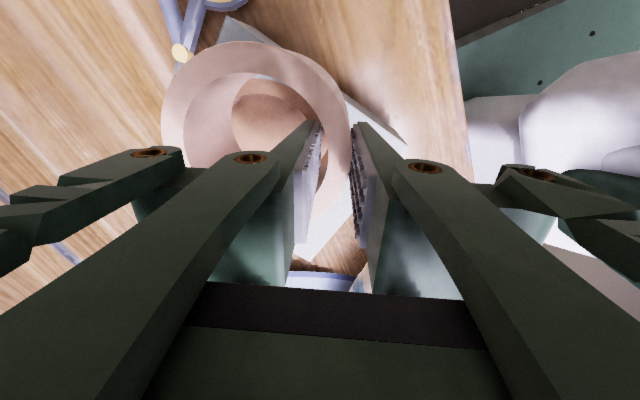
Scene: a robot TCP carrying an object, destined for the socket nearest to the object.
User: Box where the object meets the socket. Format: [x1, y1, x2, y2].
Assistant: [80, 0, 440, 360]
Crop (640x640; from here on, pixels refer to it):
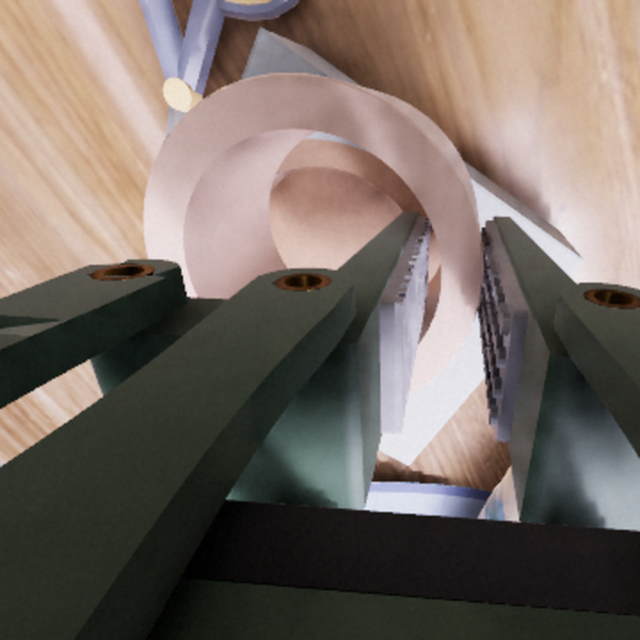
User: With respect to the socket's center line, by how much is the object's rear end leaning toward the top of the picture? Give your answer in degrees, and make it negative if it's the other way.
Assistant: 0.0
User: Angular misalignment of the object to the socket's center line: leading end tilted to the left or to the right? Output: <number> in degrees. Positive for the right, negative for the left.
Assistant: 0.1
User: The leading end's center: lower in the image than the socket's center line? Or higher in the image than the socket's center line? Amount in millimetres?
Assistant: 24.4 mm higher
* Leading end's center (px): [358, 227]
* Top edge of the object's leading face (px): [347, 87]
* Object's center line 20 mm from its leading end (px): [343, 242]
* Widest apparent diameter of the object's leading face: 254 px
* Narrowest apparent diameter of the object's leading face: 229 px
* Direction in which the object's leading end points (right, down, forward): [0.08, -0.48, 0.88]
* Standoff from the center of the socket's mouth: 23.3 mm
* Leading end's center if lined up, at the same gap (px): [309, 295]
